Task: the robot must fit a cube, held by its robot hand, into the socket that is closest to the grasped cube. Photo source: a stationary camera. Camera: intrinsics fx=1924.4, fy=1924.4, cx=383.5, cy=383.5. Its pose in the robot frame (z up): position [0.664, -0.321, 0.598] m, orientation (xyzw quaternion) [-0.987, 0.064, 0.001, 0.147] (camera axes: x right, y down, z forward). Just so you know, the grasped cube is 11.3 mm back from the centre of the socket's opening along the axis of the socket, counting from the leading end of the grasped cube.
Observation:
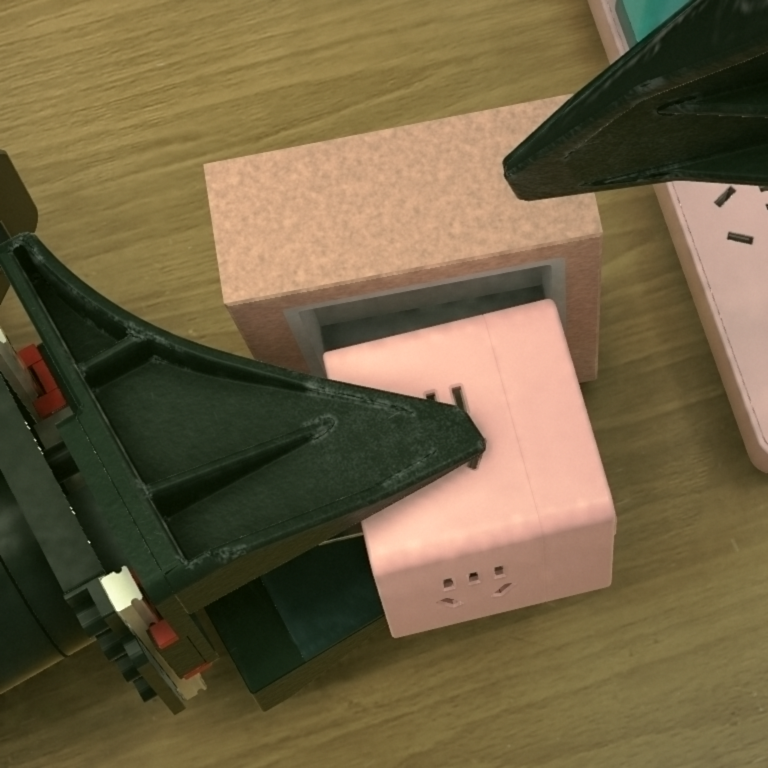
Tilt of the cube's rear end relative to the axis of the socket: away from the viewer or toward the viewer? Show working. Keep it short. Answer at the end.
If it were straight, the cube would be seen about 73° from end-on
It's seen about 65° from end-on
Its rear end leans 73 - 65 = 8° toward the viewer, so its leading end points away from the viewer
Final answer: toward

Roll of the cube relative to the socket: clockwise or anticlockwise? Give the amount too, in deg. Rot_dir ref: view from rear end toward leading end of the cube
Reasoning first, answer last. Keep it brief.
Across its leading end, its midline runs from (334, 394) to (553, 342)
Matched to the socket, that would run from (334, 396) to (553, 340)
So it's rolled about 2° clockwise
Final answer: clockwise, 2°

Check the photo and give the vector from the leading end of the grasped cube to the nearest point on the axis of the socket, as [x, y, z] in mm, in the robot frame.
[-0.8, 0.0, -0.1]

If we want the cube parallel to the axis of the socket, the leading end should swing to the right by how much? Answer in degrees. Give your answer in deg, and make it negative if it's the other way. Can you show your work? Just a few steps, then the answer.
Leading end at (443, 368)
50 mm back along its center line: (490, 546)
If it were straight, that would be at (477, 556)
The difference has a component of 13.6 px to the right
At about 4.03 px/mm, that's 13.6 / 4.03 = 3.4 mm
Its rear end leans asin(3.4 / 50) = 4° that way, so its leading end points to the left
Final answer: 4

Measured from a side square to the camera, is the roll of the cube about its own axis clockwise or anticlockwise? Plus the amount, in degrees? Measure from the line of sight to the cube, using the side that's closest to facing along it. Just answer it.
clockwise, 2°

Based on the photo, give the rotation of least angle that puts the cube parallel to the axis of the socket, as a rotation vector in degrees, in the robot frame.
[8, 0, -3]

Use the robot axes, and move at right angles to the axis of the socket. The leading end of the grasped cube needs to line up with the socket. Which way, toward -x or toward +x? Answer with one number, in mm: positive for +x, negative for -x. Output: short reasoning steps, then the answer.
Move to the right ≈ -0.8 mm, along [1.00, 0.04, 0.06]
Move away from the viewer ≈ 0.1 mm, along [0.06, 0.00, -1.00]
x: -0.8 × 1.0 + 0.1 × 0.06 = -0.8 mm
Final answer: -0.8

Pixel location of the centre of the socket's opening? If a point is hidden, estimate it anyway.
(433, 328)

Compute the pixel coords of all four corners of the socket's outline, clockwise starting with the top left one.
(297, 311), (551, 264), (554, 342), (329, 384)

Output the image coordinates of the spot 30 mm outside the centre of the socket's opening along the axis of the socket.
(453, 438)

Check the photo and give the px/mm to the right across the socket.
3.9
